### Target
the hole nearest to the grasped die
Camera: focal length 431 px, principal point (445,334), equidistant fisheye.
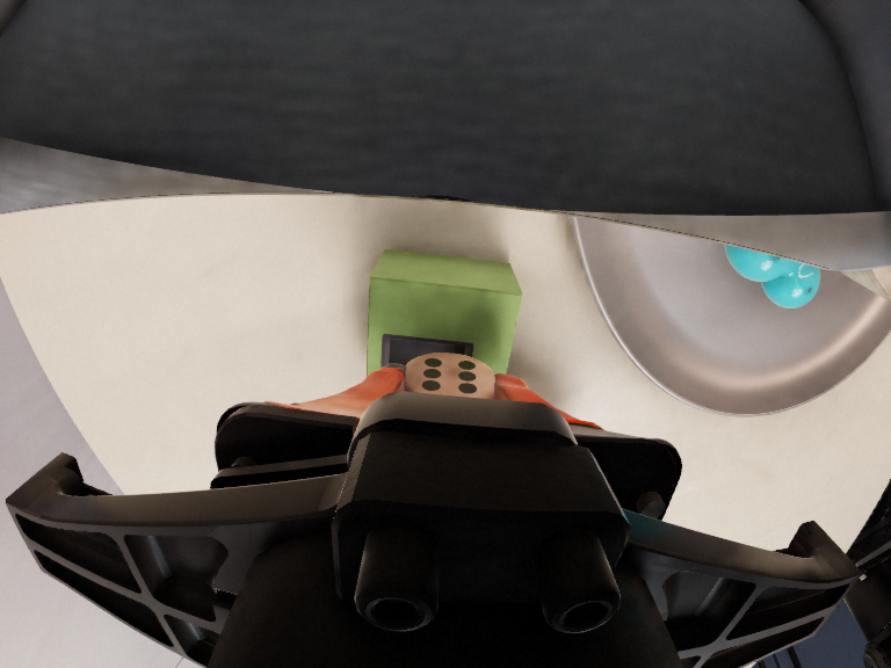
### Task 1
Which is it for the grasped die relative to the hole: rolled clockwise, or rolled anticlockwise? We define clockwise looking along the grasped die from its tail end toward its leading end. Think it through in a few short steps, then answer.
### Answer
Across its leading end, its midline runs from (407,384) to (486,390)
Matched to the hole, that would run from (407,383) to (486,392)
So it's rolled about 2° anticlockwise
Answer: anticlockwise
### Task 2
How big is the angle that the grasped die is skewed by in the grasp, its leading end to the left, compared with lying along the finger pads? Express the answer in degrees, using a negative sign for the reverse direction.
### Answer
1
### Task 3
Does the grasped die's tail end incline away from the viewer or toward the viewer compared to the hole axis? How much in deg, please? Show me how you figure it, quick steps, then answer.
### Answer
If it were straight, the grasped die would be seen about 34° from end-on
It's seen about 35° from end-on
Its tail end leans 35 - 34 = 1° away from the viewer, so its leading end points toward the viewer
Answer: away, 1 degree
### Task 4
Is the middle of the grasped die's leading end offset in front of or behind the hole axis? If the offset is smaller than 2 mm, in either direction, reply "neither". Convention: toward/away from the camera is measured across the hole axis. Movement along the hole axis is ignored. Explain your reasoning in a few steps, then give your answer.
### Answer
Leading end at (447,388), hole at (424,378)
Gap along the axis ≈ 10.6 mm
Pushed straight in, it lands at (447,371)
Its miss has a component of 8.2 px toward the viewer
Scale that way ≈ 2.31 px/mm
Offset = 8.2 / 2.31 = 3.5 mm
Answer: in front
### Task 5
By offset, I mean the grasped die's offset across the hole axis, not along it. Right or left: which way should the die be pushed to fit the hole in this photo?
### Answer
It should be pushed to the left.
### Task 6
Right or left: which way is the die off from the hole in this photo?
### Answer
It's off to the right.
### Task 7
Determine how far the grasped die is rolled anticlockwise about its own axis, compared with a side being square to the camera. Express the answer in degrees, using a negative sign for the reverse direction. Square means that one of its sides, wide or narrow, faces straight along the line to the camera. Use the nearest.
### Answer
-3
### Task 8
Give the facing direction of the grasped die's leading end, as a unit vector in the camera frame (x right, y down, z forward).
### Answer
[0.02, -0.46, 0.89]
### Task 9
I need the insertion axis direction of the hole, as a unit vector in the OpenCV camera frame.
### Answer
[0.01, -0.45, 0.89]
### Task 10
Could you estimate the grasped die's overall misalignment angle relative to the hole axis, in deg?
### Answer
1 degree
